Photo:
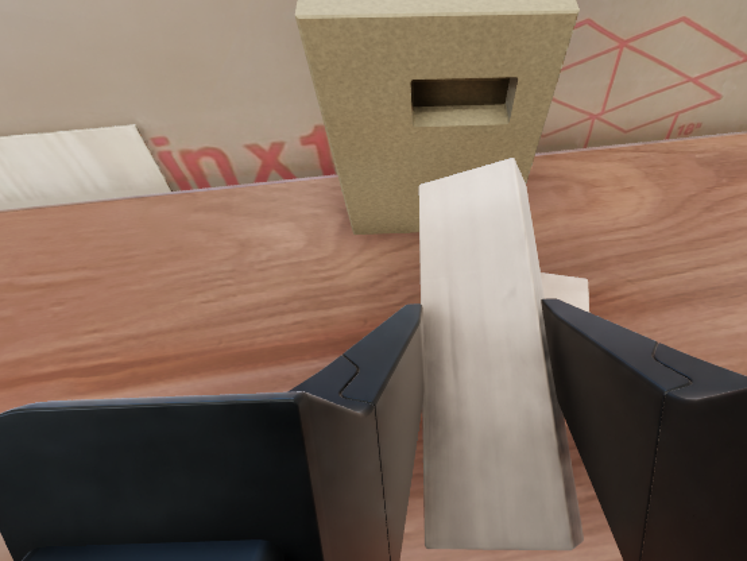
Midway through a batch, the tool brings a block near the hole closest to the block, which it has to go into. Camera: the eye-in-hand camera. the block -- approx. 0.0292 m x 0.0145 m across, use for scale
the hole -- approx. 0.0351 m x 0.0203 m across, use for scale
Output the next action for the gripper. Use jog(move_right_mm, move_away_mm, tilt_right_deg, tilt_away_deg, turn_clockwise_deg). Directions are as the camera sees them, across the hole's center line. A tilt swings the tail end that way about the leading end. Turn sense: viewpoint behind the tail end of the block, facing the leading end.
jog(0.2, 0.1, 2, -1, 24)

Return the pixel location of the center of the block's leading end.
(472, 184)

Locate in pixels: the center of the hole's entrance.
(462, 103)

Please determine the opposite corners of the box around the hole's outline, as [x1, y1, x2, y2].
[410, 77, 519, 127]

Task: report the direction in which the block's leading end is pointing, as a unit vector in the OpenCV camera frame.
[-0.03, -0.87, 0.49]

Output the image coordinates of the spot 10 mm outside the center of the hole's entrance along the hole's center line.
(465, 124)

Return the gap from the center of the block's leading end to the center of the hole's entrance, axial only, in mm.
35.1 mm

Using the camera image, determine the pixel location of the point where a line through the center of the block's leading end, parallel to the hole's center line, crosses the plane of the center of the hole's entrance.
(462, 103)
